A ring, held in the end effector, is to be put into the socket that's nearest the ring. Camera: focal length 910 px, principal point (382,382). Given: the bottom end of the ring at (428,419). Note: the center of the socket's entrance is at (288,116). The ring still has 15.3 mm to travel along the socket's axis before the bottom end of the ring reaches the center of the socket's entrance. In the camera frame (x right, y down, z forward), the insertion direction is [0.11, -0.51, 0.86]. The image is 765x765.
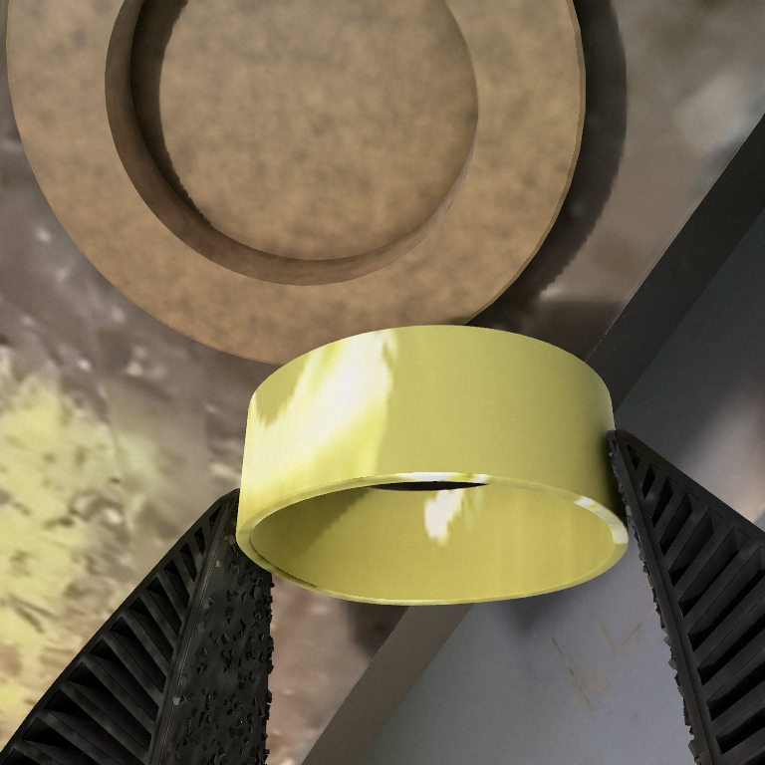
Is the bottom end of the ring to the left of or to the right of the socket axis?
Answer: Right

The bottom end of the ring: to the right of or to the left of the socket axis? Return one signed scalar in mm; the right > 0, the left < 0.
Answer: 32.4

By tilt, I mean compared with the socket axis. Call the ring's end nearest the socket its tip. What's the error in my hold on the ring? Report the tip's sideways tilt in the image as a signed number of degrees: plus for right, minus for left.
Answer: -13°

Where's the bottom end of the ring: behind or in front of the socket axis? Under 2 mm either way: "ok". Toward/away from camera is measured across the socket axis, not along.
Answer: Behind

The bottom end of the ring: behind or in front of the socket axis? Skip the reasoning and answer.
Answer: Behind

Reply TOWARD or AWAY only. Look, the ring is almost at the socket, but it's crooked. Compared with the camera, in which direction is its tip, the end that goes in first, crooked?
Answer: TOWARD

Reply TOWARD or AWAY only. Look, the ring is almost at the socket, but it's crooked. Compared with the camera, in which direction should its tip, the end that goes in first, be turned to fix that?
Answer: AWAY
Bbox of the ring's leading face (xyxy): [248, 319, 610, 491]
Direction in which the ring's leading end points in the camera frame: [0.01, -0.86, 0.52]
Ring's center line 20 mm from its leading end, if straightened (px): (417,505)
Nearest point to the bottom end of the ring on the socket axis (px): (264,147)
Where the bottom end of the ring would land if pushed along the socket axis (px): (434,368)
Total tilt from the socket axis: 29°
